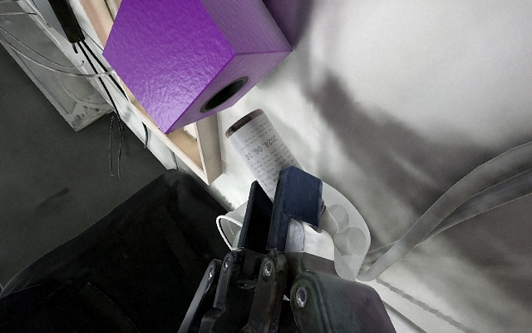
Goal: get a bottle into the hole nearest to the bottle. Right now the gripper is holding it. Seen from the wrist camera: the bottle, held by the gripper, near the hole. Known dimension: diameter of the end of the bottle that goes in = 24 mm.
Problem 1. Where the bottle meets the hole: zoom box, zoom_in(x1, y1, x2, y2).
zoom_in(170, 40, 320, 190)
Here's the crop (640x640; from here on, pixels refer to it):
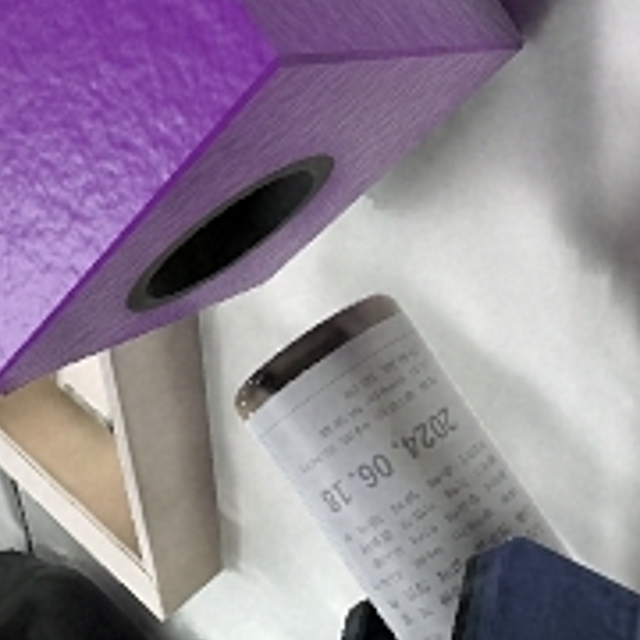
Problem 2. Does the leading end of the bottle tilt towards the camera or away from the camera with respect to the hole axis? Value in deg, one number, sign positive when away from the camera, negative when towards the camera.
3
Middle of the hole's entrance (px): (232, 236)
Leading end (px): (308, 344)
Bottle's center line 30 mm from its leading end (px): (446, 545)
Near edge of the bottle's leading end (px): (300, 332)
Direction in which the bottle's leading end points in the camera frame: [-0.57, -0.82, -0.10]
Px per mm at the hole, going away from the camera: 1.8
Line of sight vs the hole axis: 78°
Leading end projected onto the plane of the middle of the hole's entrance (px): (229, 232)
